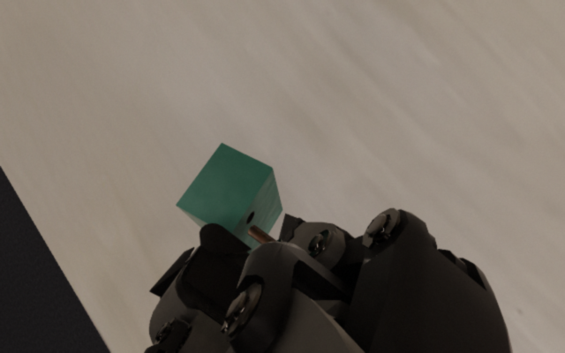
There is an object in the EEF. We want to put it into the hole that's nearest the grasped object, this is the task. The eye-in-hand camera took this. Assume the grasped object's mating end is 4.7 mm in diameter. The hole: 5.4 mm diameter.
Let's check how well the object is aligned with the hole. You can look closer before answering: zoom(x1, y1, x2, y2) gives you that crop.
zoom(210, 180, 310, 280)
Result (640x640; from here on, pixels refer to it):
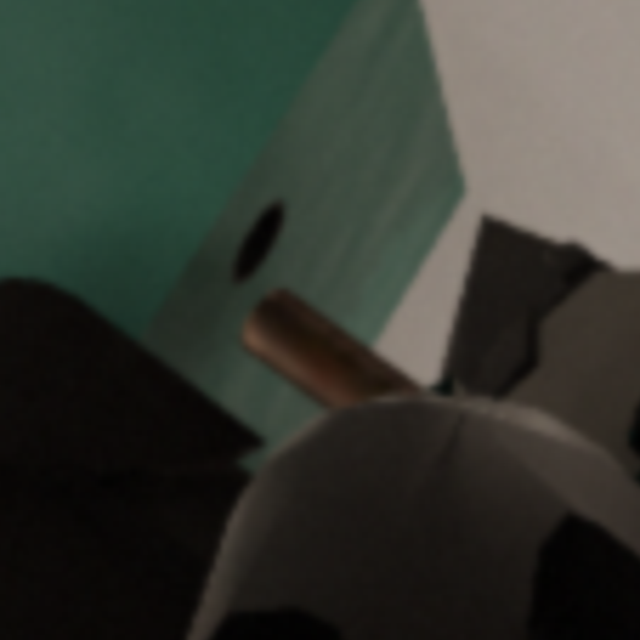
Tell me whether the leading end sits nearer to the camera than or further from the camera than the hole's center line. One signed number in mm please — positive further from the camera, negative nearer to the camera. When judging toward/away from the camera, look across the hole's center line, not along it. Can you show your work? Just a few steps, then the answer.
Leading end at (258, 313), hole at (259, 242)
Gap along the axis ≈ 2.7 mm
Pushed straight in, it lands at (225, 294)
Its miss has a component of 3.9 px nearer to the camera
Scale that way ≈ 4.6 px/mm
Offset = 3.9 / 4.6 = 0.8 mm
So: -0.8
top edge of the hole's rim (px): (279, 205)
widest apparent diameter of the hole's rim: 83 px
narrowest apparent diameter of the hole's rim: 25 px
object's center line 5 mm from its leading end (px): (319, 357)
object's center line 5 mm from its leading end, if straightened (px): (323, 350)
